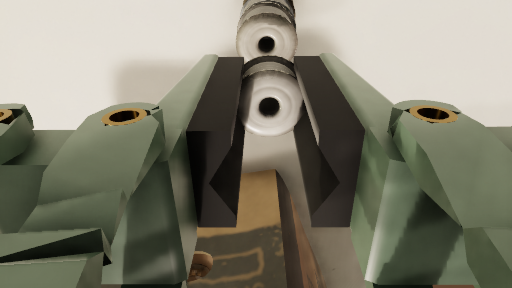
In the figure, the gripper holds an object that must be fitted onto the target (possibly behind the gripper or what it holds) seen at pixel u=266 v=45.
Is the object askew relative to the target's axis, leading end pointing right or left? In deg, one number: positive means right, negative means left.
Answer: 0.1
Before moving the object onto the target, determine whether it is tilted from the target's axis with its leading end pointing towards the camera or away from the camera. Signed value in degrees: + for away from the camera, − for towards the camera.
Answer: 4.3
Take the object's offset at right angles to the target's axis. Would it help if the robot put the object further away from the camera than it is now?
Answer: No
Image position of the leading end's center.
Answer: [268, 87]
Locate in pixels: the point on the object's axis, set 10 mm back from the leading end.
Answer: [269, 103]
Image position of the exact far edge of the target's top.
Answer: [267, 73]
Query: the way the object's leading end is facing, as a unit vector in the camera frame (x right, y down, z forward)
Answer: [0.01, -0.60, 0.80]
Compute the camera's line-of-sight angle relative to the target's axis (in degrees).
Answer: 24.6 degrees
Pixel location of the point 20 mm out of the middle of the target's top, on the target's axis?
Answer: [267, 73]
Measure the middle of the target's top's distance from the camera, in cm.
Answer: 12.1 cm
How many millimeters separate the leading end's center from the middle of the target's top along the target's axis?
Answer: 22 mm
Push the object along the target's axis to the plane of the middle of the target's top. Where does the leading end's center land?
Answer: [267, 56]
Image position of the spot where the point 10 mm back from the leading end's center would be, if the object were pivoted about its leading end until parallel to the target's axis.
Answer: [269, 106]
